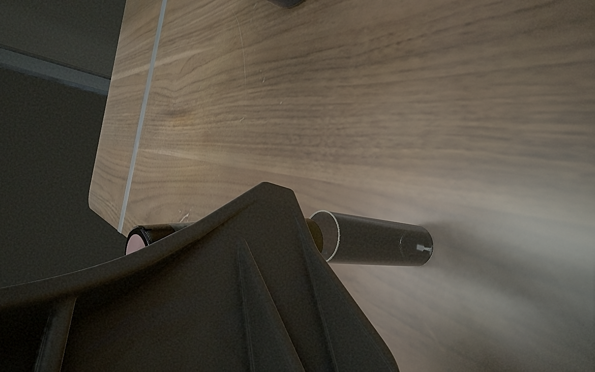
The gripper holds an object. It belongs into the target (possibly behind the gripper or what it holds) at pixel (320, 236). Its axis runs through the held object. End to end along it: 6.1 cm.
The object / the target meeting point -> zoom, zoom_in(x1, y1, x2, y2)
zoom_in(260, 190, 360, 290)
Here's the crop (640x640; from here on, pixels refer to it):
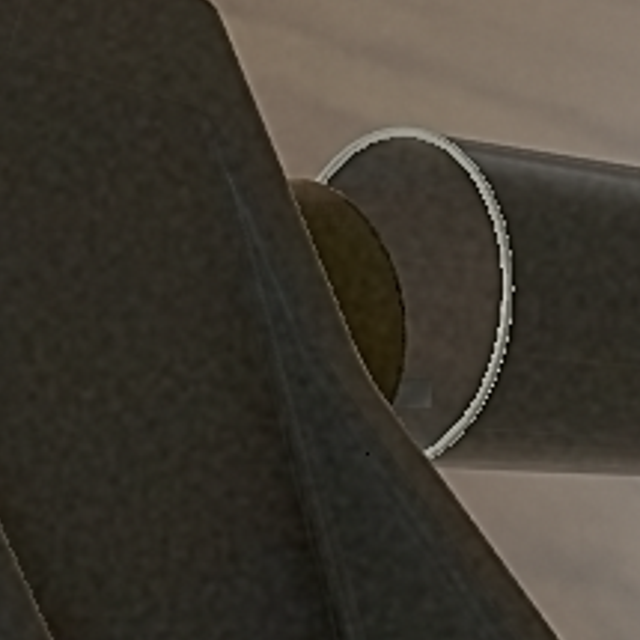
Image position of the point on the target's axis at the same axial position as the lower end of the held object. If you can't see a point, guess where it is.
(335,291)
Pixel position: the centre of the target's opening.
(387,296)
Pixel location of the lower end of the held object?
(306,321)
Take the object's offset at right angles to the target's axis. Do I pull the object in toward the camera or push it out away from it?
Pull it in toward the camera, 2.2 mm.
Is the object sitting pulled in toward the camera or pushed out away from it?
Pushed out away from the camera, 2.2 mm.
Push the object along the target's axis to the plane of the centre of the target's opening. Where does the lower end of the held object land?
(358,325)
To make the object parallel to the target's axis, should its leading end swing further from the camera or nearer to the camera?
nearer
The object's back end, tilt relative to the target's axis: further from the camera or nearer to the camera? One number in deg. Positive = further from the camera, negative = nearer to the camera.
-4
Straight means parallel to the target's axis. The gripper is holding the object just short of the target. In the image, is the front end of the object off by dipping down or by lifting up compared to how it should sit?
up
